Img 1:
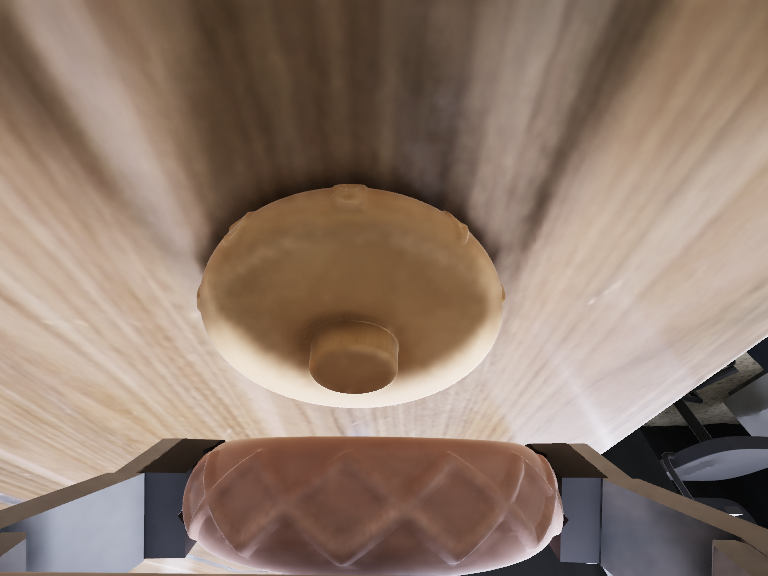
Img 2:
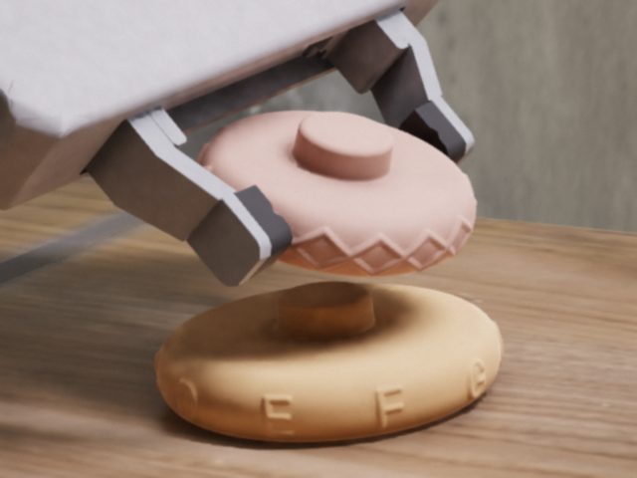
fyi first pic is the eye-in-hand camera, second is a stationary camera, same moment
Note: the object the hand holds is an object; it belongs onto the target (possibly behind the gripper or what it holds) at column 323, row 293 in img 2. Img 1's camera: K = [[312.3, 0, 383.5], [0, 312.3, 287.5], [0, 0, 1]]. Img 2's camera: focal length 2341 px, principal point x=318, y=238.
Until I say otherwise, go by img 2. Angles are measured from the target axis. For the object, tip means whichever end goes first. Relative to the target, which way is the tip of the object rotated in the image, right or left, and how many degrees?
Left, 14 degrees
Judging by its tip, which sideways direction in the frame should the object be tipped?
Right
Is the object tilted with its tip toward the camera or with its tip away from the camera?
It's tilted 12° with its tip away from the camera.
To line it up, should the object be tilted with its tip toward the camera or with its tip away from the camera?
Tilt it 12° with its tip toward the camera.
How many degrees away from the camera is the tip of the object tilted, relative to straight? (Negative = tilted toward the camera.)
12°
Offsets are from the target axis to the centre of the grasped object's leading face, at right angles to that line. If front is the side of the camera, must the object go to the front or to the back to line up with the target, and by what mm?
To the front, 5.4 mm.
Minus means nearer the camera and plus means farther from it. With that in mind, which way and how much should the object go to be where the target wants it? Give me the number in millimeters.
-5.4 mm
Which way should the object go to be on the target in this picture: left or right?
left
